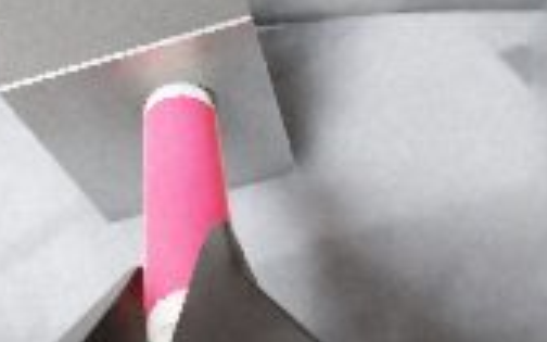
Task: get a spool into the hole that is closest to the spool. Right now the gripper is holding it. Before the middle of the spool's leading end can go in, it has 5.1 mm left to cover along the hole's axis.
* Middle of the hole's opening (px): [180, 107]
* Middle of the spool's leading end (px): [178, 108]
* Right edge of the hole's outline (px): [218, 99]
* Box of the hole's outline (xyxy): [140, 84, 218, 128]
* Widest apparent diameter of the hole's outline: 79 px
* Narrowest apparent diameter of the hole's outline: 42 px
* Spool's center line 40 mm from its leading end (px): [190, 253]
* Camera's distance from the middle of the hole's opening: 18.7 cm
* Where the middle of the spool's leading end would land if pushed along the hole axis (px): [175, 90]
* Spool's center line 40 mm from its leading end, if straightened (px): [210, 279]

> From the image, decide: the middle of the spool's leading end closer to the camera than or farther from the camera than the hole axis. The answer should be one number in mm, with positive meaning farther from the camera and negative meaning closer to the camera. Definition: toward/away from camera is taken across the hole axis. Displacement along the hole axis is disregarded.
-8.4

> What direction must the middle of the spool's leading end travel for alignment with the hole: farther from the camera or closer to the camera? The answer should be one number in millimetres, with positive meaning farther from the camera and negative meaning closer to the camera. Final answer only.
8.4

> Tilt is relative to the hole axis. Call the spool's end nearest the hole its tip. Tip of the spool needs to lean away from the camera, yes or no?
No

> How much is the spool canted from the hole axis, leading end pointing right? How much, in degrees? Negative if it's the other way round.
4
